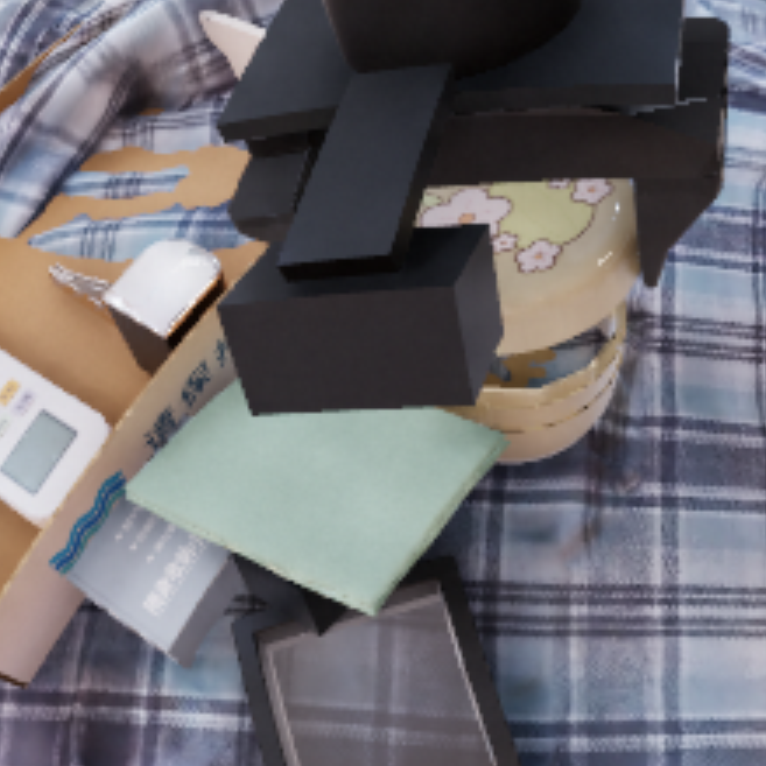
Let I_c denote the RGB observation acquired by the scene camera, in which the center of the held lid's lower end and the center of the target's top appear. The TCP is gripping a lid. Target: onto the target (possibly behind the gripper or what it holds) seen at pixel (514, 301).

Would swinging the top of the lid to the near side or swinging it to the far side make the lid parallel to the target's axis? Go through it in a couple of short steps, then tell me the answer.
Lower end at (520, 259)
20 mm back along its center line: (508, 210)
If it were straight, that would be at (523, 214)
The difference has a component of 4.6 px to the far side
At about 2.53 px/mm, that's 4.6 / 2.53 = 1.8 mm
Its top leans asin(1.8 / 20) = 5° that way, so its lower end points to the near side
Final answer: Near side
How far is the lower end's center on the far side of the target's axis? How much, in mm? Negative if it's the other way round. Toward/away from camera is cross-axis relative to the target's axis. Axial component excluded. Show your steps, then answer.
Lower end at (520, 259), target at (514, 301)
Gap along the axis ≈ 13.0 mm
Pushed straight on, it lands at (518, 285)
Its miss has a component of 15.5 px to the far side
Scale that way ≈ 2.52 px/mm
Offset = 15.5 / 2.52 = 6.2 mm
Final answer: +6.2
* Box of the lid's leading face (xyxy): [401, 179, 643, 355]
